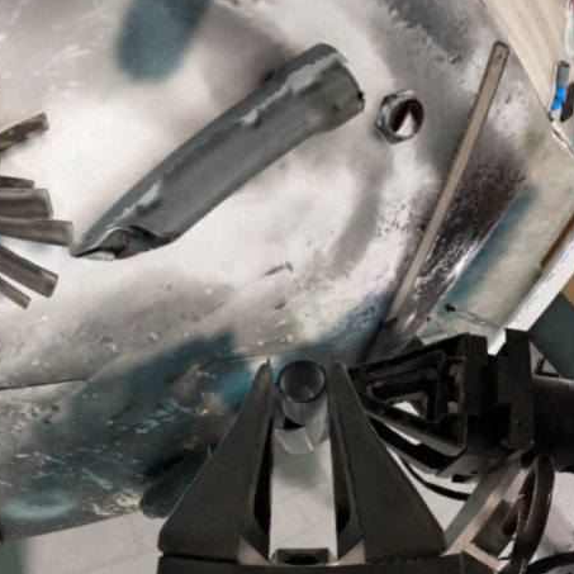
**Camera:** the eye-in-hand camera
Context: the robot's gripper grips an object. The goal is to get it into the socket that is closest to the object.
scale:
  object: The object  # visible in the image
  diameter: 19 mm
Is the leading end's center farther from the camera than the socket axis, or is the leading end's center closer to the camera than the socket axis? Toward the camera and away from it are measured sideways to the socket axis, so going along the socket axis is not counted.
Closer
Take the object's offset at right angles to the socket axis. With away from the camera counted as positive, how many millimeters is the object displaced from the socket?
-7.5 mm
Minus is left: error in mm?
6.4 mm
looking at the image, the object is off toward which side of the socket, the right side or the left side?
the right side
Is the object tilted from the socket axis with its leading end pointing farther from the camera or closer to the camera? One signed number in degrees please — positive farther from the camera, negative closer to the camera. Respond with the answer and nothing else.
-1
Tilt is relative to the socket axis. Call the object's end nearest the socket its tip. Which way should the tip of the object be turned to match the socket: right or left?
Right
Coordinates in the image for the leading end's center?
[304, 404]
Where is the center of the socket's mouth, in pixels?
[289, 404]
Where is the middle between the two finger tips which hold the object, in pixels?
[300, 371]
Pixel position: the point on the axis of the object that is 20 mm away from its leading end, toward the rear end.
[302, 384]
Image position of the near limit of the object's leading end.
[312, 423]
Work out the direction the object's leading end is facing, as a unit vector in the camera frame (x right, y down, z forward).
[0.09, 0.55, 0.83]
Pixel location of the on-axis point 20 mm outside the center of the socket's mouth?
[282, 388]
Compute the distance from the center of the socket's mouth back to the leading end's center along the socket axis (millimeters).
12.7 mm
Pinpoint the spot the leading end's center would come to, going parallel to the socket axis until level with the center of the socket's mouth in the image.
[307, 413]
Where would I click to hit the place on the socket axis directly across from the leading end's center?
[285, 394]
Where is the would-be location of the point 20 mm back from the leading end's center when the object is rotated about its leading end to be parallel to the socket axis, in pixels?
[299, 386]
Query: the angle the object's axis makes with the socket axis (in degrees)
5 degrees
